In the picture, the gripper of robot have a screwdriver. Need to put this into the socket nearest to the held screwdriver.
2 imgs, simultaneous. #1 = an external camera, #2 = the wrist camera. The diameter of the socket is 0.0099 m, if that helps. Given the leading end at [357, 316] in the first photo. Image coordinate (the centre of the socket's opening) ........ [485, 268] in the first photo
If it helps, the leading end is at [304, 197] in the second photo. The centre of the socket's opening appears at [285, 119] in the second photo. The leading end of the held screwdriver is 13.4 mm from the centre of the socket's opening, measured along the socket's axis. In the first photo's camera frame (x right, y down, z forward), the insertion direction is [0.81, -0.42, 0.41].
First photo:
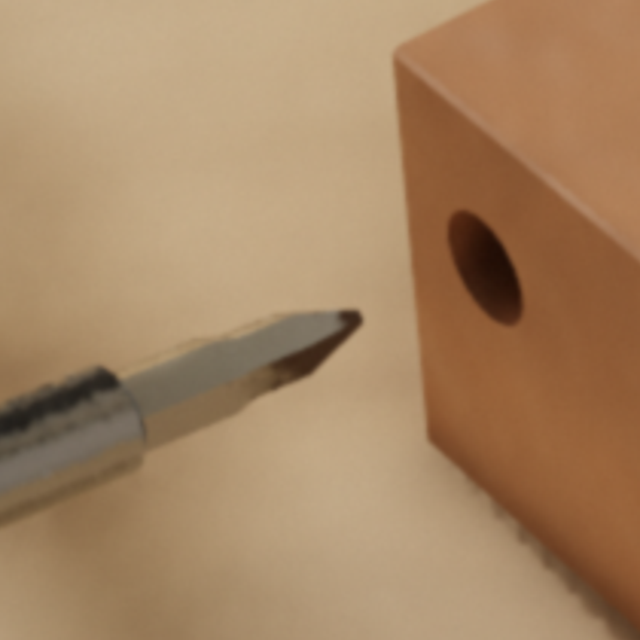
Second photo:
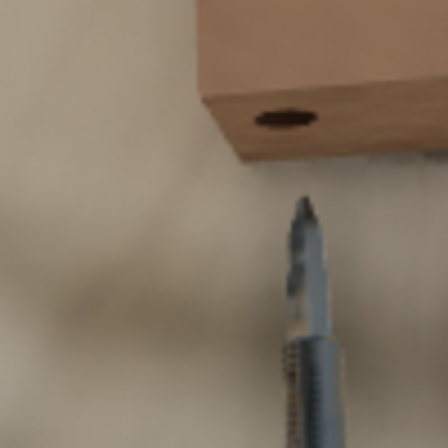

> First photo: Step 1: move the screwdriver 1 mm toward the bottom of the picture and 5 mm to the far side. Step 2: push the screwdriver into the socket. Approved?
No. Tilt the screwdriver's rear end 4° toward the bottom of the picture and 4° to the far side, pivoting on its leading end. Then make that move, and guide it straight in.
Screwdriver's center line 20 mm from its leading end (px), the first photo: [137, 409]
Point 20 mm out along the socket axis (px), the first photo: [272, 378]
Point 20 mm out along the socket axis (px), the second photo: [292, 247]
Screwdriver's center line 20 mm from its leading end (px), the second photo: [310, 330]
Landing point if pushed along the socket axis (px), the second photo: [299, 109]
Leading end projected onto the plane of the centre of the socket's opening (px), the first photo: [500, 243]
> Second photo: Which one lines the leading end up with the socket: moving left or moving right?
Left
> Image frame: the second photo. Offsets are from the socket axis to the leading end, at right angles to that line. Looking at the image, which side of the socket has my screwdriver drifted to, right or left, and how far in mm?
Right, 2 mm
